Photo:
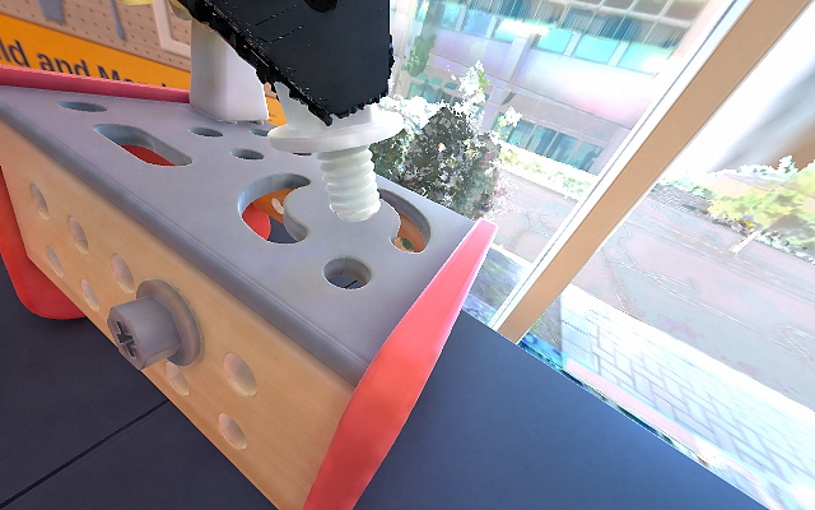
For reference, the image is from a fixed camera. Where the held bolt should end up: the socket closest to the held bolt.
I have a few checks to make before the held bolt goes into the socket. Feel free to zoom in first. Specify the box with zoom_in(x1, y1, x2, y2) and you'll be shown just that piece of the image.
zoom_in(240, 110, 470, 340)
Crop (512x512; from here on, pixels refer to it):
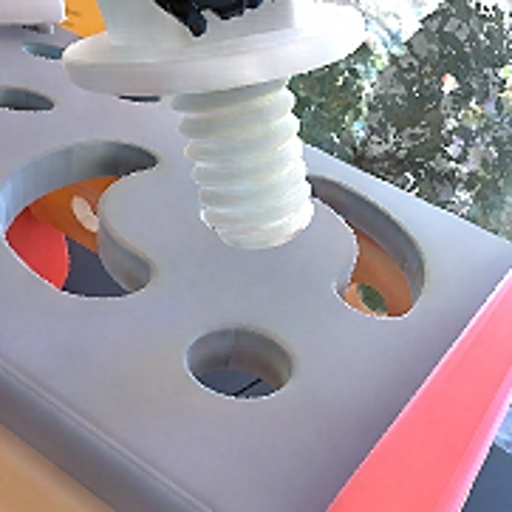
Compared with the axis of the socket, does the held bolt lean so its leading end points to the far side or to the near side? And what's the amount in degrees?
Far side, 3°
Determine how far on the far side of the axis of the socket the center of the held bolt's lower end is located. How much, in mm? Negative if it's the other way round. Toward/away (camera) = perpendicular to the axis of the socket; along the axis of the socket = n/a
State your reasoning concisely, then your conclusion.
Leading end at (266, 228), socket at (241, 359)
Gap along the axis ≈ 18.1 mm
Pushed straight in, it lands at (245, 327)
Its miss has a component of 32.0 px to the far side
Scale that way ≈ 3.94 px/mm
Offset = 32.0 / 3.94 = 8.1 mm
Answer: 8.1
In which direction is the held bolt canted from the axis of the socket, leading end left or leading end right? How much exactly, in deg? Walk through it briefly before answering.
Leading end at (266, 228)
20 mm back along its center line: (232, 81)
If it were straight, that would be at (296, 86)
The difference has a component of 63.7 px left
At about 8.47 px/mm, that's 63.7 / 8.47 = 7.5 mm
Its top leans asin(7.5 / 20) = 22° that way, so its leading end points right
Answer: Right, 22°
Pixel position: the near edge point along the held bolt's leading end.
(262, 252)
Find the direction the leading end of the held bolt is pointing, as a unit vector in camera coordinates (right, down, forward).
[0.08, 0.79, 0.61]
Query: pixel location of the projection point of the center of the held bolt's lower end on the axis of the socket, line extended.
(263, 255)
